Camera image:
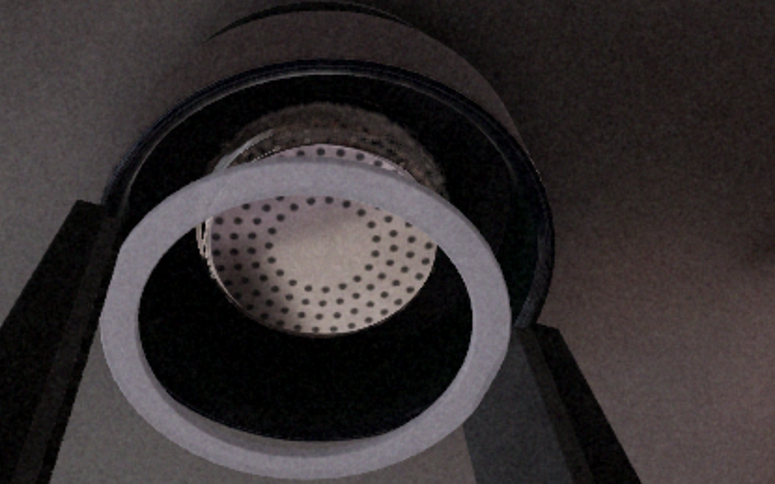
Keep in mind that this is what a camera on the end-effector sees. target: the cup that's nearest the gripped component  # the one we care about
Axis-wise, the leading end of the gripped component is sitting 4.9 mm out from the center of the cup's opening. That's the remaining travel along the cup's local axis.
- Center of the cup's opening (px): x=324, y=272
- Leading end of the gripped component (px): x=305, y=329
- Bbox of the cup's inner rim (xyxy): [105, 71, 544, 434]
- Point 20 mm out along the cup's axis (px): x=330, y=367
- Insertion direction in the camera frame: [-0.02, -0.44, 0.90]
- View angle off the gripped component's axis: 41 deg
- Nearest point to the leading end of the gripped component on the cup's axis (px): x=325, y=293
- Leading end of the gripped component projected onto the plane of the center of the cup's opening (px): x=304, y=307

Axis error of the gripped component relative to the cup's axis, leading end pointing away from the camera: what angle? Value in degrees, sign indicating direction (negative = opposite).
-2

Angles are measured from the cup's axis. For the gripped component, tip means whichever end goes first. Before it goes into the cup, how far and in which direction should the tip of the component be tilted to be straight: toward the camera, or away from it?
2° away from the camera

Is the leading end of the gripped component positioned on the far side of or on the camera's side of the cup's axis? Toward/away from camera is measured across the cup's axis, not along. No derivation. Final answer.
Far side
